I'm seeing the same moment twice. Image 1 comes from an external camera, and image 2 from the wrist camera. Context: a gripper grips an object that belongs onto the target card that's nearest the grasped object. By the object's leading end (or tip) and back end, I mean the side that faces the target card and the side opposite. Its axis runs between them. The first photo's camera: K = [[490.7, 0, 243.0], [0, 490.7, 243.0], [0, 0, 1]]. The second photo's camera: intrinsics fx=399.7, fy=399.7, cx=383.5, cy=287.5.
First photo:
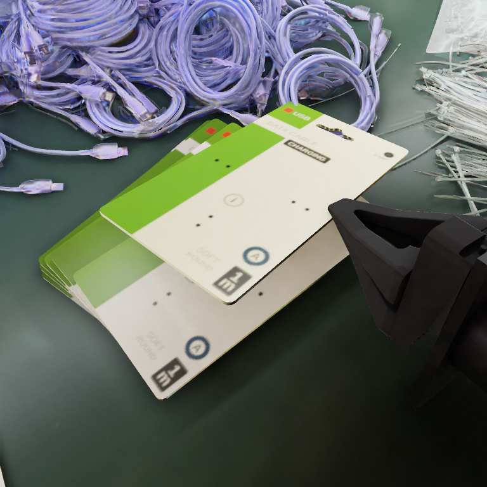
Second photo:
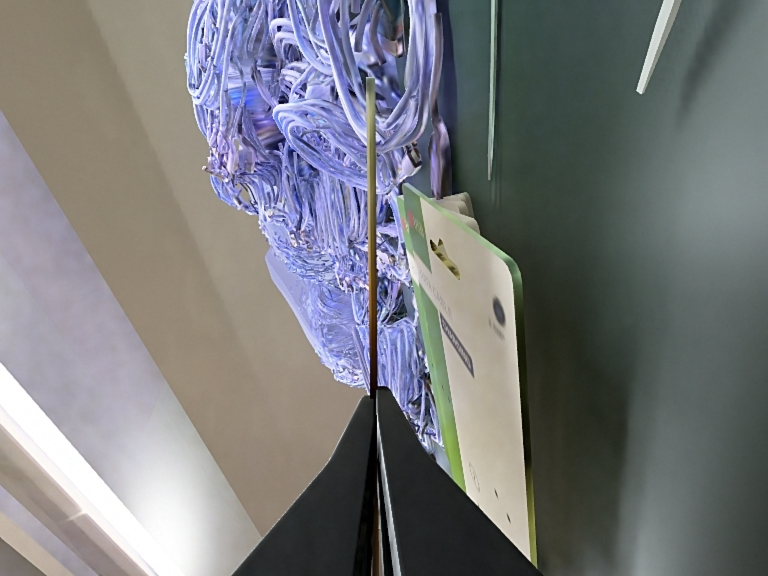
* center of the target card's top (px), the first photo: (235, 246)
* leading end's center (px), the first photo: (268, 179)
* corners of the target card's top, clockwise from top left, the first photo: (67, 275), (288, 135), (394, 219), (160, 403)
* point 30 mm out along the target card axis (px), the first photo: (233, 218)
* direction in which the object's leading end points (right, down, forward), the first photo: [-0.04, 0.73, 0.68]
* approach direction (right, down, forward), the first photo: [0.02, 0.55, 0.83]
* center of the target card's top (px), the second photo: (466, 423)
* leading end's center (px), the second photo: (375, 362)
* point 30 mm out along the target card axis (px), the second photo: (396, 444)
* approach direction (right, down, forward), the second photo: [0.96, -0.25, 0.09]
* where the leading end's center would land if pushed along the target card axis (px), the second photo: (449, 342)
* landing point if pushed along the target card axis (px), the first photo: (267, 209)

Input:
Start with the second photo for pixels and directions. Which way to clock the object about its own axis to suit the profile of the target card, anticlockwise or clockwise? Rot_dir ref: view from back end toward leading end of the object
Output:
clockwise

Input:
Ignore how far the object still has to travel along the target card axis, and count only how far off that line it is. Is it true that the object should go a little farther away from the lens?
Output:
Yes

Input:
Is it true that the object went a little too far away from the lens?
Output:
No

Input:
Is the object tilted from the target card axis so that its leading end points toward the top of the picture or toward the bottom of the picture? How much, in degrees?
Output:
14° down

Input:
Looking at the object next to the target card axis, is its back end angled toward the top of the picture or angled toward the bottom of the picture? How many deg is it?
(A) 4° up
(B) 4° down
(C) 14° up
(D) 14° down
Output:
C

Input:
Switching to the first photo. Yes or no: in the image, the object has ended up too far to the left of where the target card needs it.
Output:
No
